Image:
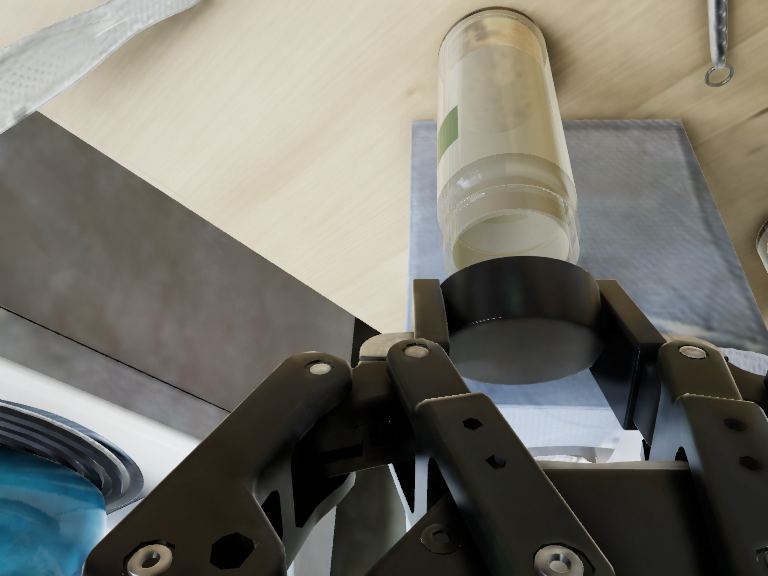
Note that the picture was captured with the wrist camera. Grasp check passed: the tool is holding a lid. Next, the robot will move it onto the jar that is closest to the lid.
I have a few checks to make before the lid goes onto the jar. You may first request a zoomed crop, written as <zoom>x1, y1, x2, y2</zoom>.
<zoom>400, 160, 630, 390</zoom>
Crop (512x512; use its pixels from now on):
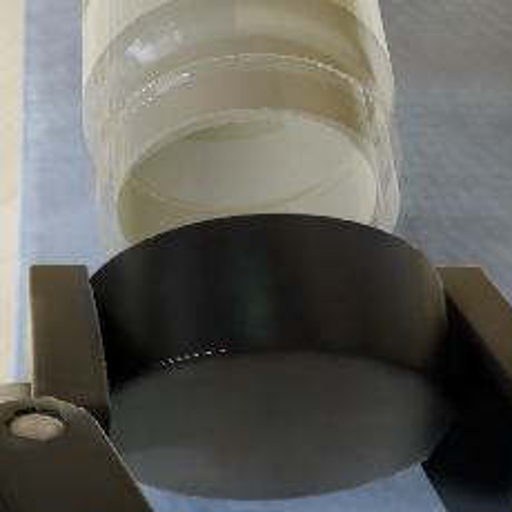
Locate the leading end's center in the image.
(255, 309)
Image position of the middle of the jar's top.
(245, 217)
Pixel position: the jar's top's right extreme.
(400, 201)
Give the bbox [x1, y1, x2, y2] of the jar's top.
[97, 108, 399, 311]
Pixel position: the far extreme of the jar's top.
(255, 310)
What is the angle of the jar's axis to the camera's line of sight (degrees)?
48°
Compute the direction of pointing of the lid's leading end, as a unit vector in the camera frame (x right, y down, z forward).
[0.04, -0.86, 0.51]
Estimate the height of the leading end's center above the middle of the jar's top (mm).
14.5 mm
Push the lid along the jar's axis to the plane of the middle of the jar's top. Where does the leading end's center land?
(246, 217)
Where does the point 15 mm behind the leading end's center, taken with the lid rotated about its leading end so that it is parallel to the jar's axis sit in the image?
(267, 416)
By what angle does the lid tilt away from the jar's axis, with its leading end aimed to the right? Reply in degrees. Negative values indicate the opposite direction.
+1
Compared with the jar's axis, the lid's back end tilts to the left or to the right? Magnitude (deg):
left, 1°
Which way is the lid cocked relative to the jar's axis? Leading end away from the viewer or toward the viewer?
toward
